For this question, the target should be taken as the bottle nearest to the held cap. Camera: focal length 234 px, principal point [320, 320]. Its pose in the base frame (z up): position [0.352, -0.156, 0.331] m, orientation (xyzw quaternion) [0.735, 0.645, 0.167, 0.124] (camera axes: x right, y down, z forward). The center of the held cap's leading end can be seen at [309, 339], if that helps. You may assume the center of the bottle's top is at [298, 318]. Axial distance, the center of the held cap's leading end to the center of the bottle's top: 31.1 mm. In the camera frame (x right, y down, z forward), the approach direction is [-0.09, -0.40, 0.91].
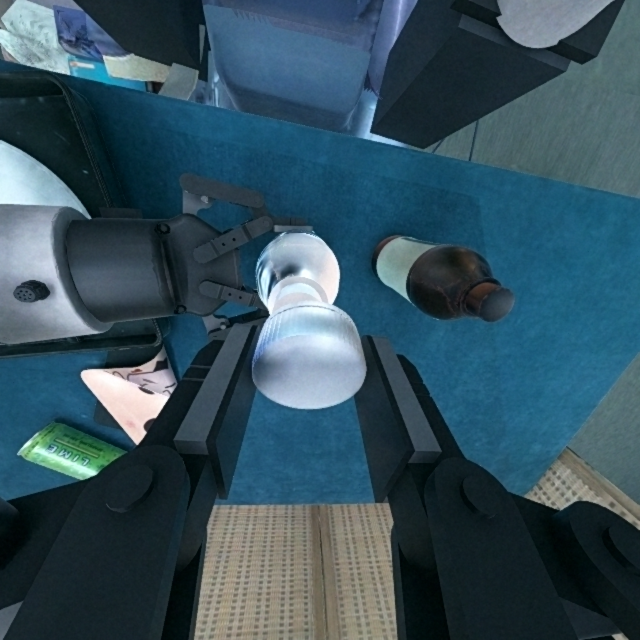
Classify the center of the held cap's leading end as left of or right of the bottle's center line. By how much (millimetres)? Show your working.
Leading end at [309, 339], bottle at [298, 318]
Gap along the axis ≈ 31.1 mm
Pushed straight on, it lands at [306, 307]
Its miss has a component of 8.8 px right
Scale that way ≈ 2.16 px/mm
Offset = 8.8 / 2.16 = 4.1 mm
Answer: 4.1 mm right

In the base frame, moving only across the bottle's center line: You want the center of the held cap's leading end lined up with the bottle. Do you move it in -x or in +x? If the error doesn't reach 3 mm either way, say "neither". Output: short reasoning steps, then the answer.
Move right ≈ -4.1 mm, along [0.10, 1.00, 0.00]
Move away from the camera ≈ 5.2 mm, along [1.00, -0.10, 0.00]
x: -4.1 × 0.1 + 5.2 × 1.0 = 4.8 mm
Answer: +x

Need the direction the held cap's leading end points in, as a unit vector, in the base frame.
[-0.26, 0.09, -0.96]

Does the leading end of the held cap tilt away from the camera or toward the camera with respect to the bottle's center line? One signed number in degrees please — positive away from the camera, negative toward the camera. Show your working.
If it were straight, the held cap would be seen about 28° from end-on
It's seen about 44° from end-on
Its tail end leans 44 - 28 = 16° away from the camera, so its leading end points toward the camera
Answer: -16

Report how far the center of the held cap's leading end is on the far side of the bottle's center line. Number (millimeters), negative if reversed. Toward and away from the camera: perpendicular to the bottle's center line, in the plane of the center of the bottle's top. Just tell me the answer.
-5.2

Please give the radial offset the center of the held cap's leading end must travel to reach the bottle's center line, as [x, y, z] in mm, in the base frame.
[4.8, -4.6, 0.0]

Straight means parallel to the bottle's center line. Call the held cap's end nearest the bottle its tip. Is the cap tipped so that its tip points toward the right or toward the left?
Its tip points toward the right.

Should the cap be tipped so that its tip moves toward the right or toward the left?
Its tip should move toward the left.
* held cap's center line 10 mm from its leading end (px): [309, 361]
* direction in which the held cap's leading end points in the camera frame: [-0.02, -0.63, 0.78]
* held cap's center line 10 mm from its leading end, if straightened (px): [311, 354]
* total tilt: 16°
